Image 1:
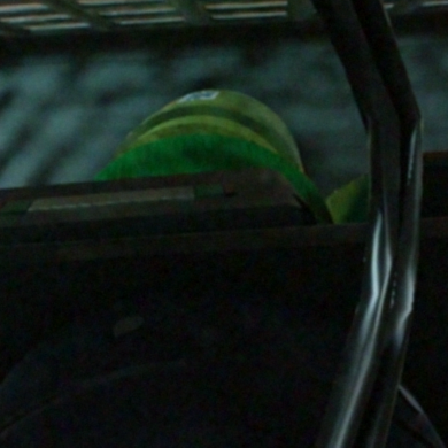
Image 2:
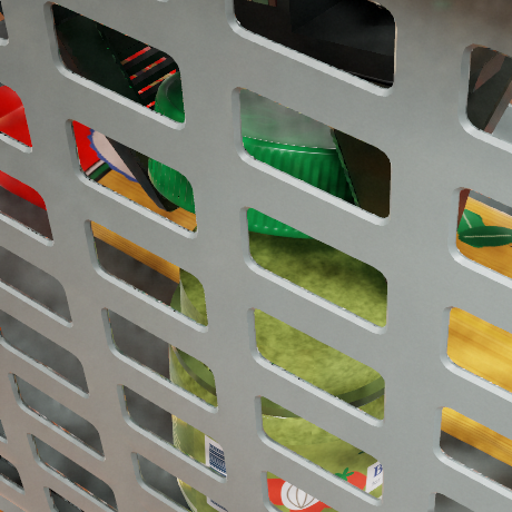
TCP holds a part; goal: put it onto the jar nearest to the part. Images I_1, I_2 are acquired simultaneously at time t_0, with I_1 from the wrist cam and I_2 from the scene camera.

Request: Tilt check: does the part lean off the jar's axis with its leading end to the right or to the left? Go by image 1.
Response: Left
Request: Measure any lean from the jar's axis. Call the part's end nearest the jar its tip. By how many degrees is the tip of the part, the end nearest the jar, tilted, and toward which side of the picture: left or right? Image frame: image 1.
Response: 12.2° to the left
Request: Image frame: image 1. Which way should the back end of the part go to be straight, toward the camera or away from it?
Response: Toward the camera, by 13.9°.
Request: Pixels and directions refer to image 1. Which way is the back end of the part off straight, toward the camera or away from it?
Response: Away from the camera, by 13.9°.
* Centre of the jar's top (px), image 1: (195, 227)
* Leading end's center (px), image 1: (200, 256)
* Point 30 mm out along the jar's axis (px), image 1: (180, 264)
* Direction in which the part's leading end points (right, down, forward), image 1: [0.02, -0.35, 0.94]
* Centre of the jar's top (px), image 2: (301, 262)
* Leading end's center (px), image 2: (291, 181)
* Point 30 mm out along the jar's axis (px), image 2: (305, 167)
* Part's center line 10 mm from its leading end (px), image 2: (296, 142)
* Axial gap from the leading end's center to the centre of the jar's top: 23.5 mm
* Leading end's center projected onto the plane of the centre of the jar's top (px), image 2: (289, 255)
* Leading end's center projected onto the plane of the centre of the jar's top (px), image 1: (208, 227)
